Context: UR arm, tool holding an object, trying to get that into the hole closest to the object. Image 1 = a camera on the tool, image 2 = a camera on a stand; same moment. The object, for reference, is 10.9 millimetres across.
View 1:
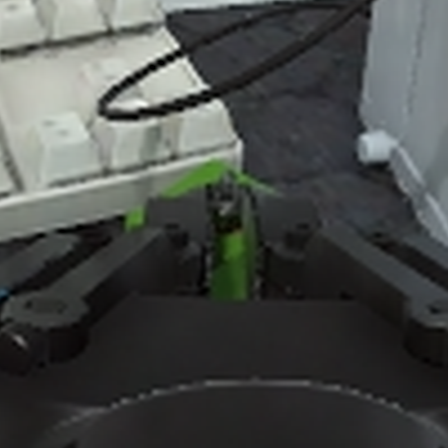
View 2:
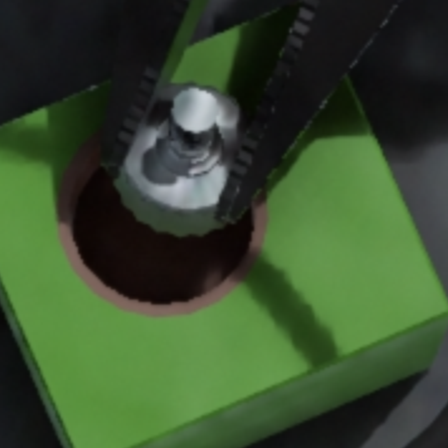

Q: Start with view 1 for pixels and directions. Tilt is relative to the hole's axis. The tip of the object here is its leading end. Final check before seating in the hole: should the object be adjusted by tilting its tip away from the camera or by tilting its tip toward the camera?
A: It should be adjusted by tilting its tip 11° toward the camera.
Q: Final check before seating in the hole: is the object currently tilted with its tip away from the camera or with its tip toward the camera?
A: It is tilted with its tip 11° away from the camera.
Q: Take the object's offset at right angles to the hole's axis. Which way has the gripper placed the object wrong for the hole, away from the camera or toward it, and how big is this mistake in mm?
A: Toward the camera, 3.0 mm.
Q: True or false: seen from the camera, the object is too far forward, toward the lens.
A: True
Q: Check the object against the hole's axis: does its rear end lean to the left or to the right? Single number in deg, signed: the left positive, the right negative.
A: -1
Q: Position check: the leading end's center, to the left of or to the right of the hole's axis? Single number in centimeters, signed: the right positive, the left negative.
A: -0.03
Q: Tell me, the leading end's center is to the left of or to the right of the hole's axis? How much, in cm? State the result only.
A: 0.03 cm left
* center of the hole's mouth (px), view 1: [226, 211]
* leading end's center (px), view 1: [225, 210]
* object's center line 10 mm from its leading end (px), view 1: [227, 183]
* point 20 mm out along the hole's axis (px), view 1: [230, 146]
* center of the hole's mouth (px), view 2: [162, 212]
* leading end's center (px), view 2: [183, 172]
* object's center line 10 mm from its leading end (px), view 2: [192, 124]
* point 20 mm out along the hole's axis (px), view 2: [159, 161]
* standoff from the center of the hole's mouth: 0.32 cm
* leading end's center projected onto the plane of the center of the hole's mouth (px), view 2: [183, 180]
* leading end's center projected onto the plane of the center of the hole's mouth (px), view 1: [224, 220]
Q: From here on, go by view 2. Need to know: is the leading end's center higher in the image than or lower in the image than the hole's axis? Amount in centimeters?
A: 0.25 cm higher
